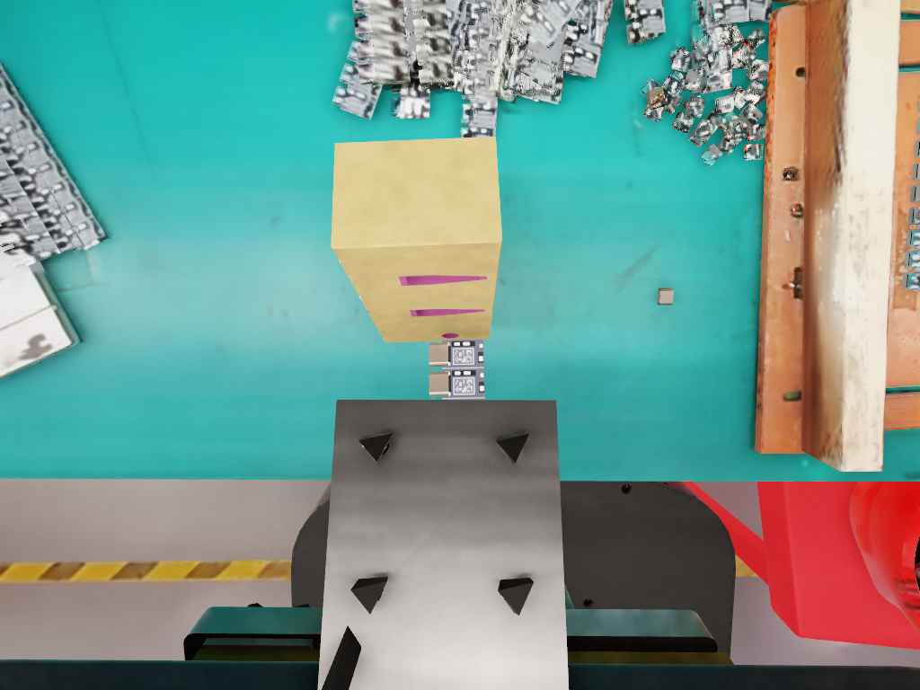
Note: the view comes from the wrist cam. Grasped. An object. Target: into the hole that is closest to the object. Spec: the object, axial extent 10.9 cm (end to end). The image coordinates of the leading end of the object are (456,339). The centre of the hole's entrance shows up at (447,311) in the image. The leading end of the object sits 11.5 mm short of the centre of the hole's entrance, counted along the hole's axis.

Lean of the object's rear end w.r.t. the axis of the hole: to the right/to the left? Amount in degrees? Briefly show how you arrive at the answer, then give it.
Leading end at (456,339)
10 mm back along its center line: (457,366)
If it were straight, that would be at (457,366)
The difference has a component of 0.1 px to the left
At about 2.79 px/mm, that's 0.1 / 2.79 = 0.0 mm
Its rear end leans asin(0.0 / 10) = 0° that way
=> 0°

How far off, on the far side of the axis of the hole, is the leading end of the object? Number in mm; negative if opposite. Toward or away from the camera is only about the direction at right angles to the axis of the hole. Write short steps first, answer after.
Leading end at (456,339), hole at (447,311)
Gap along the axis ≈ 11.5 mm
Pushed straight in, it lands at (455,310)
Its miss has a component of 1.6 px nearer to the camera
Scale that way ≈ 0.91 px/mm
Offset = 1.6 / 0.91 = 1.8 mm
=> -1.8

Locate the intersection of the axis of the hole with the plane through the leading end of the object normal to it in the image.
(448,341)
